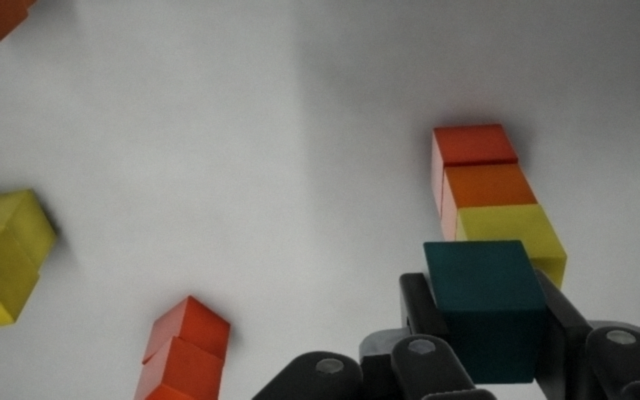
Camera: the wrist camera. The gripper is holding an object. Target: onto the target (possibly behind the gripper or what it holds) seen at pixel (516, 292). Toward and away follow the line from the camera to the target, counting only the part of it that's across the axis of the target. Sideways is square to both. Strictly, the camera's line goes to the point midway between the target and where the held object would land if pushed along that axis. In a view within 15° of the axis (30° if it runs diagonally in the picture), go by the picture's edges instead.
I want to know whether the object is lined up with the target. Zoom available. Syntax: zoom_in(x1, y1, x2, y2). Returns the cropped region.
zoom_in(320, 90, 630, 400)
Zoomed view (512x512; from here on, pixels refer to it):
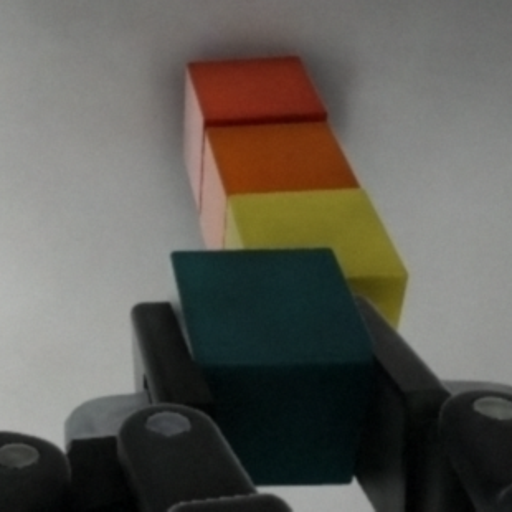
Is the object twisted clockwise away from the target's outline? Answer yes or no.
Yes
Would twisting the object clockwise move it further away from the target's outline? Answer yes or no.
Yes
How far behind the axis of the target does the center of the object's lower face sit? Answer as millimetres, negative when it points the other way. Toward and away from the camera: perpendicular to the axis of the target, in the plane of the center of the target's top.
-17
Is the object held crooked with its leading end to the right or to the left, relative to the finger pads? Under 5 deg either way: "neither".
neither
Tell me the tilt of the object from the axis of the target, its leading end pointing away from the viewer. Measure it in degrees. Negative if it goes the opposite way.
1
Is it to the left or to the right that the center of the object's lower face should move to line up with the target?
Right
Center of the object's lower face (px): (242, 309)
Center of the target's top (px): (324, 335)
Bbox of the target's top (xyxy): [243, 273, 411, 391]
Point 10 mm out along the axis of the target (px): (339, 376)
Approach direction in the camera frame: [0.00, -0.57, 0.82]
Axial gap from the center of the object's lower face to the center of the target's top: 6 mm
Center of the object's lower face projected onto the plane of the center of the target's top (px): (235, 284)
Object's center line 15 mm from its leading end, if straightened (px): (261, 376)
